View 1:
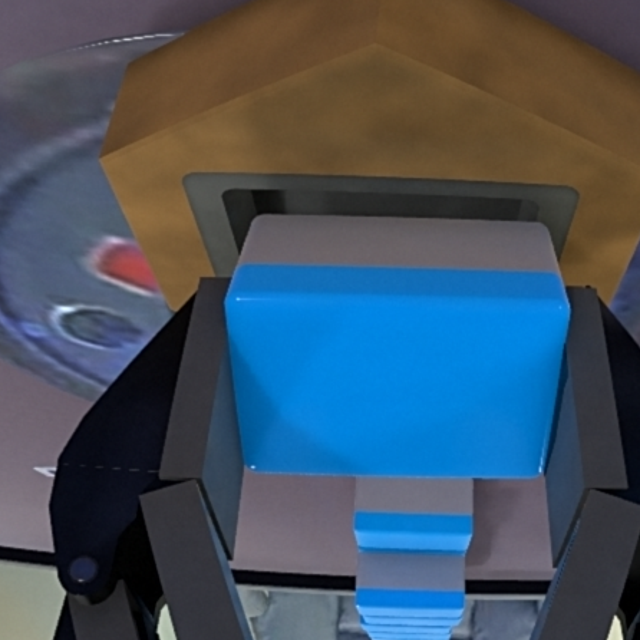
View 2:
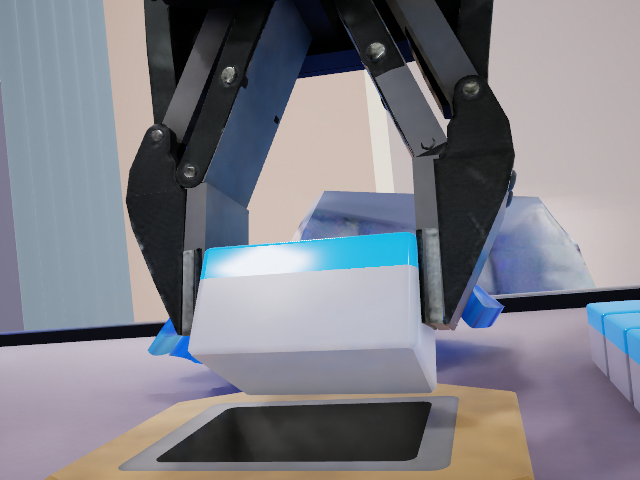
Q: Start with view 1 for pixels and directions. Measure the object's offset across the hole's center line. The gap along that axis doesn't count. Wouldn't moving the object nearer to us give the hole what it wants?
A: No
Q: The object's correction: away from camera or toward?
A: Away from the camera.
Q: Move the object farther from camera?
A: Yes
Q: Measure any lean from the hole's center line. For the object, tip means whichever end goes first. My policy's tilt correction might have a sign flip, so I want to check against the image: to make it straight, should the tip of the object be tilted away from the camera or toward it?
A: The tip should be tilted toward the camera.
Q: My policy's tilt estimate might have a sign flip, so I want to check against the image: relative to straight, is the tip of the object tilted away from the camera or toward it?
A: The tip is tilted away from the camera.
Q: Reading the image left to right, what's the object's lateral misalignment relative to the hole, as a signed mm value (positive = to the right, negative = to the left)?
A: +3.7 mm
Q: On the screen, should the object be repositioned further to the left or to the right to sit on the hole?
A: It should be repositioned further to the left.
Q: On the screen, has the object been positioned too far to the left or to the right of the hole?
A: It has been positioned too far to the right.
